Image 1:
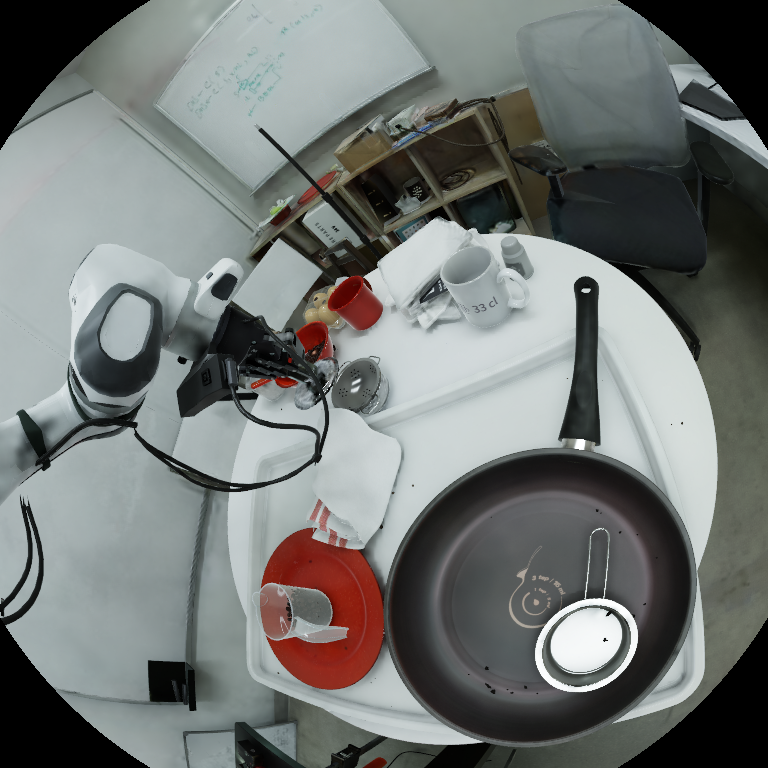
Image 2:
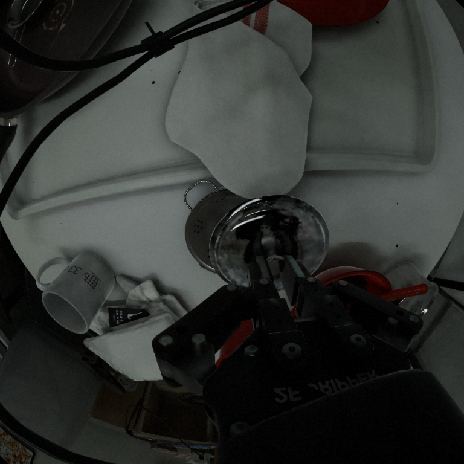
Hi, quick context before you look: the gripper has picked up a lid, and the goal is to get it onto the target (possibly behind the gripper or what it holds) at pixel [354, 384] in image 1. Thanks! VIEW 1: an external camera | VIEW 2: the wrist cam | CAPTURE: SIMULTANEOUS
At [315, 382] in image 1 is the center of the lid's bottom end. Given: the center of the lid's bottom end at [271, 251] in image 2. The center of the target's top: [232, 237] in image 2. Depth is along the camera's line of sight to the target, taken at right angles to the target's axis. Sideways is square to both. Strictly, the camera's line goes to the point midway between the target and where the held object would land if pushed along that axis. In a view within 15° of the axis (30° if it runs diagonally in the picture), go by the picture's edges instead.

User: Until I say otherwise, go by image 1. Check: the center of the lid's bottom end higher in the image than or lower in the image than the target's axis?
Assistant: Lower

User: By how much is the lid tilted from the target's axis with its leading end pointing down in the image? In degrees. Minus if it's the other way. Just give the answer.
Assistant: 3

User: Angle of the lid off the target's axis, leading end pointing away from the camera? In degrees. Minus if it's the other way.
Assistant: -6

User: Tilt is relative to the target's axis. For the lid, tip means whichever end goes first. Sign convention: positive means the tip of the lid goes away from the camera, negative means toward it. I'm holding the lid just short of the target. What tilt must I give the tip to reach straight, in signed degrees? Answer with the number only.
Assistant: 6

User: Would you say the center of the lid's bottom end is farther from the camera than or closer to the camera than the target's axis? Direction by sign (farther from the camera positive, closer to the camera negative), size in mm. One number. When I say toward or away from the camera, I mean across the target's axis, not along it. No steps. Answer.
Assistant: 13.5
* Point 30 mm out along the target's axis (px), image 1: [342, 375]
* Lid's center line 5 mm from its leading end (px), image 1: [313, 381]
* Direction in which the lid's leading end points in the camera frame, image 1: [0.59, 0.54, 0.61]
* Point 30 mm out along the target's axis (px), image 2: [231, 253]
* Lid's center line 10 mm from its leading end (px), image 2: [273, 259]
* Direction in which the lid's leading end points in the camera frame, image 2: [-0.02, -0.54, 0.84]
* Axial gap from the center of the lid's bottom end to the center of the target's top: 53.1 mm
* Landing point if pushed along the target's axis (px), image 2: [264, 223]
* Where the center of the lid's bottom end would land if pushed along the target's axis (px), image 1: [338, 397]
